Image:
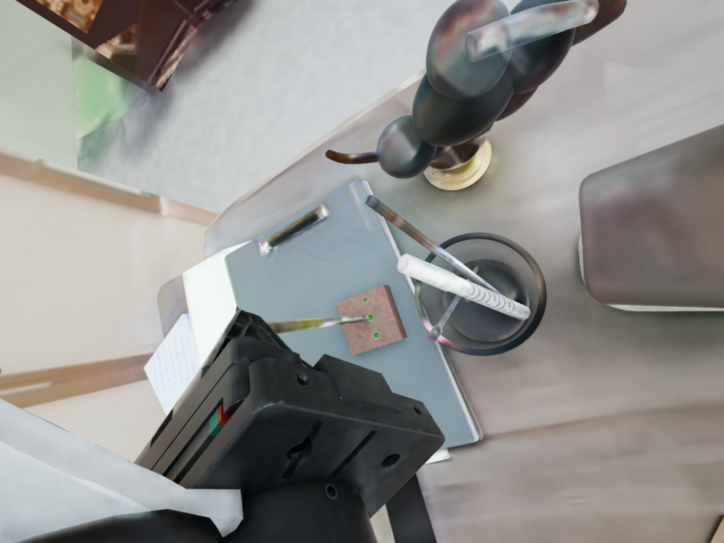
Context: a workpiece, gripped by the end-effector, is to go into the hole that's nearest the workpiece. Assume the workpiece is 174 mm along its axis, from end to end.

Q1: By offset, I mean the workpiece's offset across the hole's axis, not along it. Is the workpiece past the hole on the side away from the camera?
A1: No
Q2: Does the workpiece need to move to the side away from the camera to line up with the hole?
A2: Yes
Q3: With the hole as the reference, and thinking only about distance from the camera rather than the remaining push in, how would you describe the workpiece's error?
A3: Closer to the camera than the target
